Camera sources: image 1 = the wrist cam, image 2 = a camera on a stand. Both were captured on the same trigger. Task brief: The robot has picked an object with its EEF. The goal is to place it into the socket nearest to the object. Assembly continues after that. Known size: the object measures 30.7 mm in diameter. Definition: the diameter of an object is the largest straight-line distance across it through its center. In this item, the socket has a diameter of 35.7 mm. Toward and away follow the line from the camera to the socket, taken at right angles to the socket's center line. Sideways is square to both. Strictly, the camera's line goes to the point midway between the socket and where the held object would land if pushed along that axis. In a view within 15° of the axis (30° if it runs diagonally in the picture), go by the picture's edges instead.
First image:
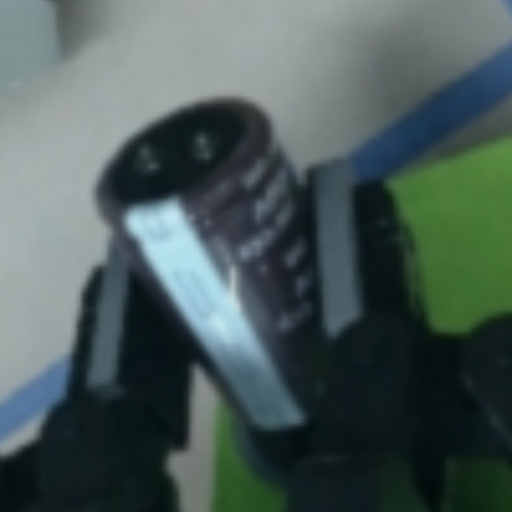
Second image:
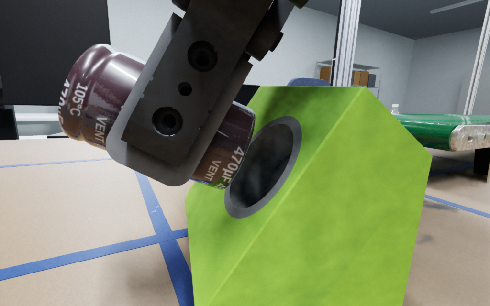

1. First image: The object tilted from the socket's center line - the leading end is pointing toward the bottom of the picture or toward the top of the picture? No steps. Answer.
Down
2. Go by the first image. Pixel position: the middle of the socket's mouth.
(324, 388)
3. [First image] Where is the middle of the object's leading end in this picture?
(297, 365)
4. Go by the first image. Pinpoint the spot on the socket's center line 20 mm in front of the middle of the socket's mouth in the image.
(270, 338)
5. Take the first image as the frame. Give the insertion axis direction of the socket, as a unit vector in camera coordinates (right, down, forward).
[0.50, 0.53, 0.68]
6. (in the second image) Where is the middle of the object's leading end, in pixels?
(237, 150)
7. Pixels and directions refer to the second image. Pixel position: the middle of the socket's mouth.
(258, 163)
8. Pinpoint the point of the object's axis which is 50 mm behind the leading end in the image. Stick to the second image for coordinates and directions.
(90, 91)
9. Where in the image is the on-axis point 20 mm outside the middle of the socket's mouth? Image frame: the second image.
(214, 135)
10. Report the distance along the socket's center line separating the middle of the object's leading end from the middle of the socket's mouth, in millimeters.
9.9 mm
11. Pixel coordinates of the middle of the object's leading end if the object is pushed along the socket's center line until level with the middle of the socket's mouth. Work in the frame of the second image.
(258, 163)
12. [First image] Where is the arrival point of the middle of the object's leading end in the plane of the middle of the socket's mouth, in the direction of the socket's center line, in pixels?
(323, 389)
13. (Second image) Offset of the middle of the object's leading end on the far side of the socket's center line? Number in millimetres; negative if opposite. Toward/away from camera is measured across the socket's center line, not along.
-0.2
